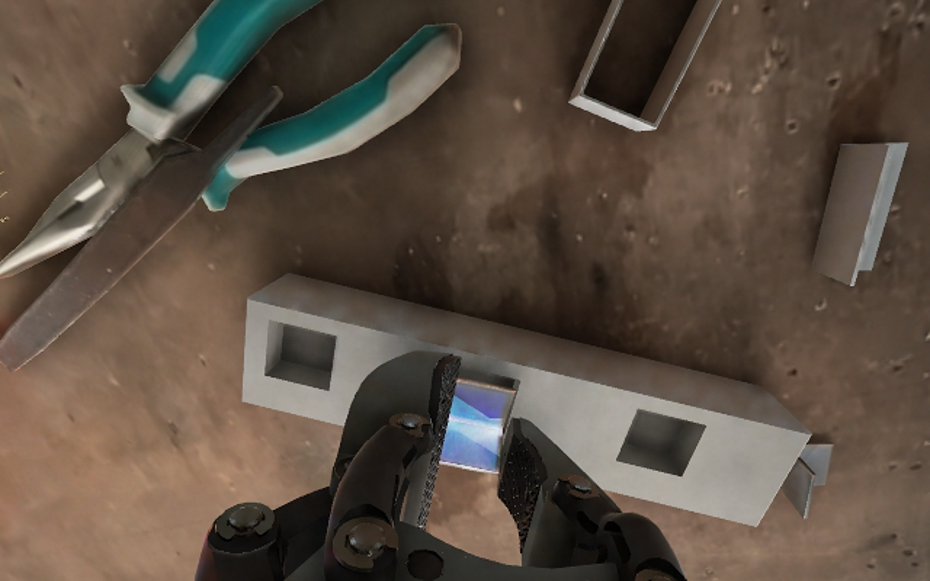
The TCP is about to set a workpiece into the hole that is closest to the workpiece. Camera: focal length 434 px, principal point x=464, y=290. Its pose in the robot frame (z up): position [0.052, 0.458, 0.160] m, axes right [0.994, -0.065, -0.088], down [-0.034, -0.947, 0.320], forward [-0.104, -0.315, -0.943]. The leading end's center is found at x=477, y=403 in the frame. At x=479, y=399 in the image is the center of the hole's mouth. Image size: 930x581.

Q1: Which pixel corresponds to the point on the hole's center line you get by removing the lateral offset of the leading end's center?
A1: x=478, y=403
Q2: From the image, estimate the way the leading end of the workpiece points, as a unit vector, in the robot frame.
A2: [0.00, 0.17, -0.99]
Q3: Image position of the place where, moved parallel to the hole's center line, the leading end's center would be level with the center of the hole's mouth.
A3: x=478, y=399
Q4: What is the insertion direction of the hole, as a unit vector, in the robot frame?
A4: [0.00, 0.00, -1.00]
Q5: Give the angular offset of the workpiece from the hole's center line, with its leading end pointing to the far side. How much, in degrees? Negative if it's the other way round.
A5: -10
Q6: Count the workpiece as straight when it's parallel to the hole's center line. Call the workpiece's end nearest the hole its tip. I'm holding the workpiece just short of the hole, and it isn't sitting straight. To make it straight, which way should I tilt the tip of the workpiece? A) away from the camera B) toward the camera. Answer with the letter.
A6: A
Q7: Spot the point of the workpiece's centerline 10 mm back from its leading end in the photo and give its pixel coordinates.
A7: x=476, y=426
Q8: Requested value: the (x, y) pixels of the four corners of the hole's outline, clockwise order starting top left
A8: x=452, y=363, x=521, y=380, x=504, y=433, x=439, y=418
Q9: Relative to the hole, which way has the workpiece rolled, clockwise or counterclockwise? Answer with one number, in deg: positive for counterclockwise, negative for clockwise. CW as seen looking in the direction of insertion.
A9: 1
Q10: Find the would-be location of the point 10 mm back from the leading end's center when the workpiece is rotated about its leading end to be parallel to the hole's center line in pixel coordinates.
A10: x=475, y=421
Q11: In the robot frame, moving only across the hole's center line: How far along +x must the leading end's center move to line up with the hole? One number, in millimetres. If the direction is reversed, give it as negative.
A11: 0.3
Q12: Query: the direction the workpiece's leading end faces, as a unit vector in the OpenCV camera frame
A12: [0.08, -0.48, 0.87]
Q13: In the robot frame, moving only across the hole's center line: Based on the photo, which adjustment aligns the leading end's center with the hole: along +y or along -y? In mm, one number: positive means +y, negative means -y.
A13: 0.0
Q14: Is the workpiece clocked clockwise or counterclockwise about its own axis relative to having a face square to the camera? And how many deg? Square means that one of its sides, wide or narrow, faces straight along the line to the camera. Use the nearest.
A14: 9° clockwise
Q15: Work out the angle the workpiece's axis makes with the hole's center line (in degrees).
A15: 10
